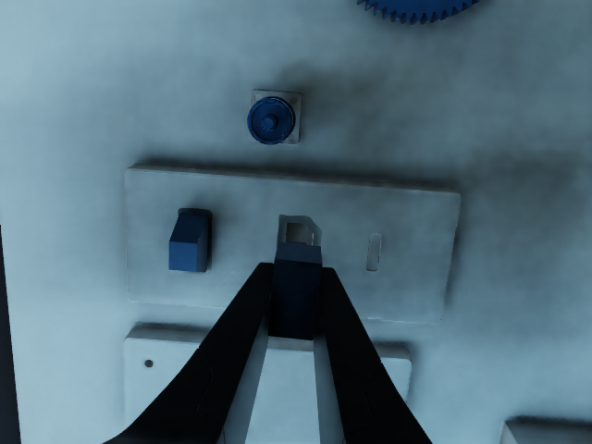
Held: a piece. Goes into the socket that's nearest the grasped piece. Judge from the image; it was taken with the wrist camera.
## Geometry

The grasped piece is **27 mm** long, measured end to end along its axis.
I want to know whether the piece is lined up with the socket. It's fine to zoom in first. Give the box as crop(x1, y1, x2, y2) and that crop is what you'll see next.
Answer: crop(240, 130, 410, 300)
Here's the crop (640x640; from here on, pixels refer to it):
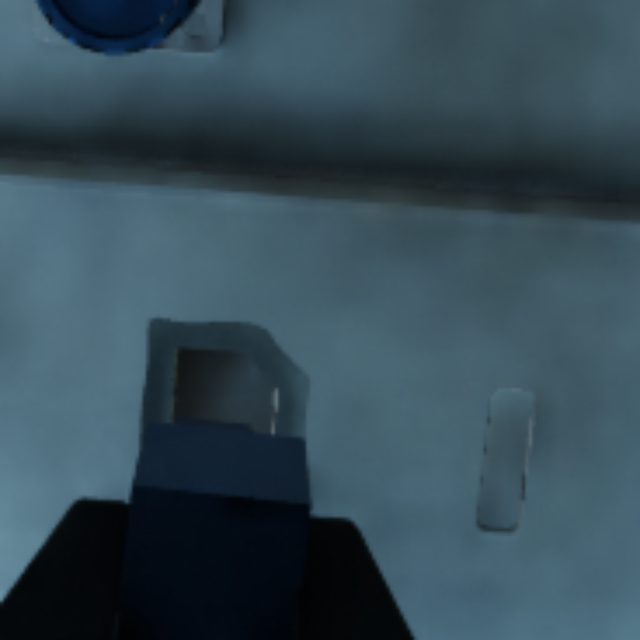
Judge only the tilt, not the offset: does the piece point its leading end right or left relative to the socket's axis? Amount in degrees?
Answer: 0 degrees
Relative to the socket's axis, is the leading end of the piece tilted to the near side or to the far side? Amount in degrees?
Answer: 3 degrees to the far side
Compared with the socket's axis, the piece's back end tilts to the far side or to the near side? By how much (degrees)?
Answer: 3 degrees to the near side
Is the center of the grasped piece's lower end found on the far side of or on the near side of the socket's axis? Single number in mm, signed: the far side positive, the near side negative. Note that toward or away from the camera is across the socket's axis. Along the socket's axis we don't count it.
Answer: -1.8
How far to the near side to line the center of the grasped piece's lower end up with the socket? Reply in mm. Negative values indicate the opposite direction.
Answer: -1.8
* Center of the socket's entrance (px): (221, 444)
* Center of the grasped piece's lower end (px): (214, 518)
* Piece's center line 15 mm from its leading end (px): (209, 582)
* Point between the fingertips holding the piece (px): (194, 555)
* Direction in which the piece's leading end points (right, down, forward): [0.03, -0.22, 0.98]
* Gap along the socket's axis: 24.5 mm
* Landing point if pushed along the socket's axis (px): (220, 426)
